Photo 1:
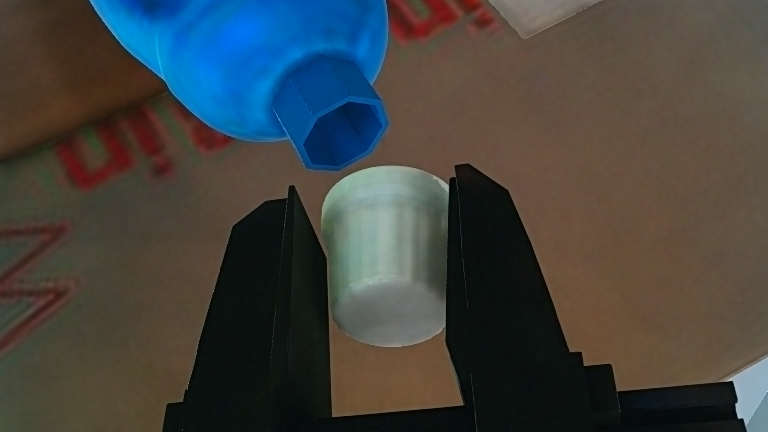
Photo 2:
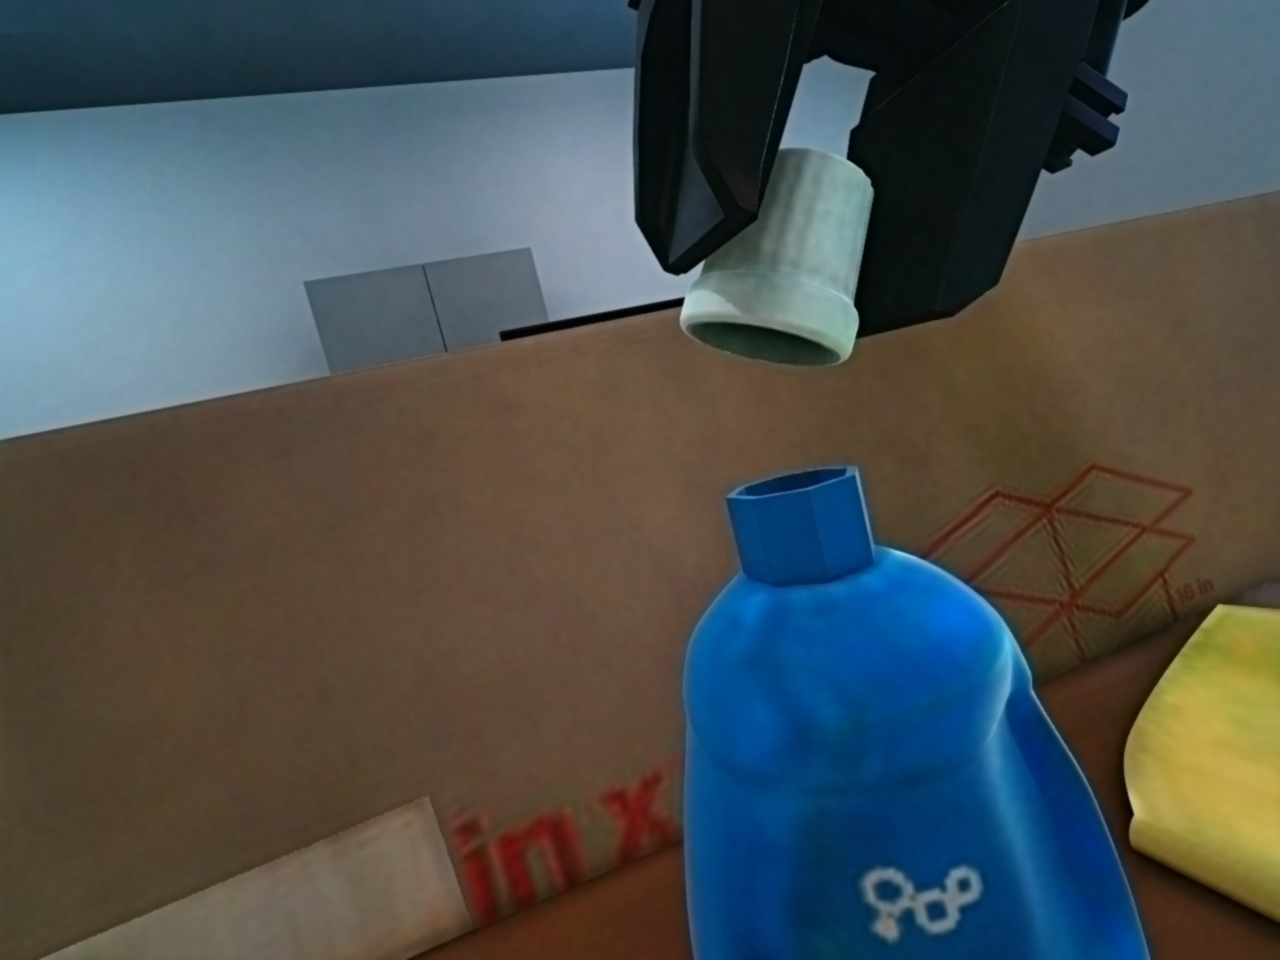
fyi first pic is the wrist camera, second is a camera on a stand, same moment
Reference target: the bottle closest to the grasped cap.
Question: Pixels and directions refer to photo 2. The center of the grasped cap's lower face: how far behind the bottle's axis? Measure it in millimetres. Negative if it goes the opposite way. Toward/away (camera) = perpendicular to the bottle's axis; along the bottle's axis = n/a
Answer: 0.1
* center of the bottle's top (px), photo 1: (343, 134)
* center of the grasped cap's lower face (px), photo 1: (391, 211)
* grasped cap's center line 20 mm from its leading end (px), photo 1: (391, 298)
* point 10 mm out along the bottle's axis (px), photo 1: (365, 168)
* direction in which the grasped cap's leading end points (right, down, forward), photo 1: [0.01, -0.75, 0.66]
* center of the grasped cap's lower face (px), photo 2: (760, 345)
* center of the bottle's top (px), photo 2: (790, 481)
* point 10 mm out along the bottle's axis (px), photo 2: (776, 419)
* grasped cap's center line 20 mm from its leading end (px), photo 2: (794, 212)
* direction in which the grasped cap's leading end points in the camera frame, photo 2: [-0.23, 0.97, 0.10]
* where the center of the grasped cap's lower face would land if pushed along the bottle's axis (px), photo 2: (791, 481)
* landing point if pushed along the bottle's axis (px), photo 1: (343, 135)

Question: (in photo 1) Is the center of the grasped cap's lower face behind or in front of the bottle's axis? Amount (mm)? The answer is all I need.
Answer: 0.0 mm
